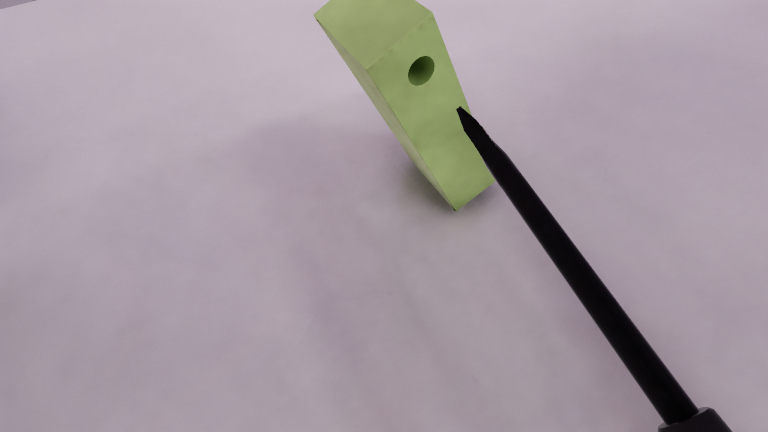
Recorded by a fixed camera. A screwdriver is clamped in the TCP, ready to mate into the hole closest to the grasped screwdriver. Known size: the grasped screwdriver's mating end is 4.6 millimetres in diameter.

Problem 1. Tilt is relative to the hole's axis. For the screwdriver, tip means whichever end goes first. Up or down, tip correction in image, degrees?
Down 9°

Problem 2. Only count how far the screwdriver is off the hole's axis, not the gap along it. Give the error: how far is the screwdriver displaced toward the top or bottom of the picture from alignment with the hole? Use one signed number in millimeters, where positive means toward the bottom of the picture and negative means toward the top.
+0.7 mm

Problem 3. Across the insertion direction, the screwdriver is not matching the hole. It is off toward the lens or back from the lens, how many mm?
Back from the lens, 4.1 mm.
